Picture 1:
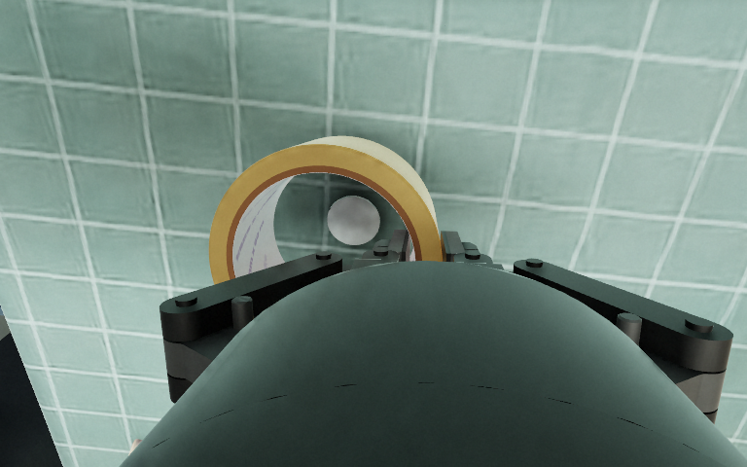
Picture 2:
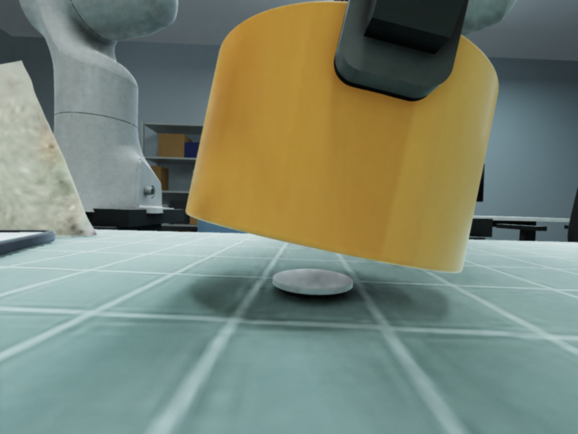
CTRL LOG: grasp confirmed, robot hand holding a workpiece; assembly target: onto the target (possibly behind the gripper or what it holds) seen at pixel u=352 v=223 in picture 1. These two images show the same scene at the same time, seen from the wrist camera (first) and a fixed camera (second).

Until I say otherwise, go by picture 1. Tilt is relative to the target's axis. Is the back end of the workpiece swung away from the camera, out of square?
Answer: No
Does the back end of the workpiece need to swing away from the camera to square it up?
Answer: Yes
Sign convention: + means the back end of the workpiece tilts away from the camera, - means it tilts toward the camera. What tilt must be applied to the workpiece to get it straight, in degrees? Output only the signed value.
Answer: +9.6
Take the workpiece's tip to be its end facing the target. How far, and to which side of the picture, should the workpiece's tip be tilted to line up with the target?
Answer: 4.5° to the left
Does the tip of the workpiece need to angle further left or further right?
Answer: Further left
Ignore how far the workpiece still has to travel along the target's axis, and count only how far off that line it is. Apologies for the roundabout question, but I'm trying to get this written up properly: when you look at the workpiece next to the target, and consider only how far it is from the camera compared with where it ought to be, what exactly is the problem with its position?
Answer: It's too close to the camera
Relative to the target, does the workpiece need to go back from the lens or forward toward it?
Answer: Back from the lens, 1 mm.
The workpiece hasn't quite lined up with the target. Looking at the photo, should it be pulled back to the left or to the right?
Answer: It should be pulled back to the right.
